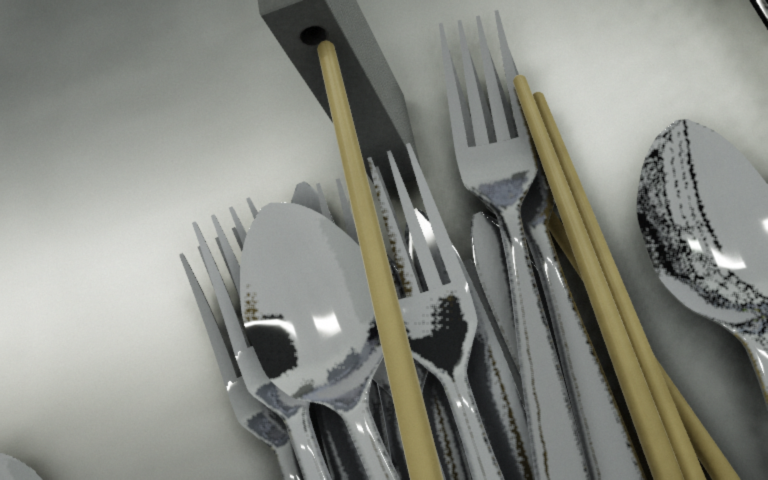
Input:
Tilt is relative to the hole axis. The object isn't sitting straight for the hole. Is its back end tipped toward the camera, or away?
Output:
Away

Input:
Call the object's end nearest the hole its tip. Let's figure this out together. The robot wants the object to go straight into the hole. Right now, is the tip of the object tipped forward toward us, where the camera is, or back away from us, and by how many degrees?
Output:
Forward toward us, 7.8 degrees.

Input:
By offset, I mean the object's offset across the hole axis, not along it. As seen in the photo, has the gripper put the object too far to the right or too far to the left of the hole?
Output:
It has put it too far to the right.

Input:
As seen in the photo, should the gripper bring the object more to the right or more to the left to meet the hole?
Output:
It should bring it more to the left.

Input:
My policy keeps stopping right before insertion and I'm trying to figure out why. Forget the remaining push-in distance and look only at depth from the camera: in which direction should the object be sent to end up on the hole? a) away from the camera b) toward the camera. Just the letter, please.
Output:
b

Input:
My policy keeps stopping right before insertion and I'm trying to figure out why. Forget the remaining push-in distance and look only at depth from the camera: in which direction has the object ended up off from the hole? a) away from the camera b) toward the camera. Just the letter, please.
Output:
a

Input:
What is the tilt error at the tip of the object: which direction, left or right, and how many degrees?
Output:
Left, 2.3°

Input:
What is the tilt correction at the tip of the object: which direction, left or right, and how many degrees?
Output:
Right, 2.3°
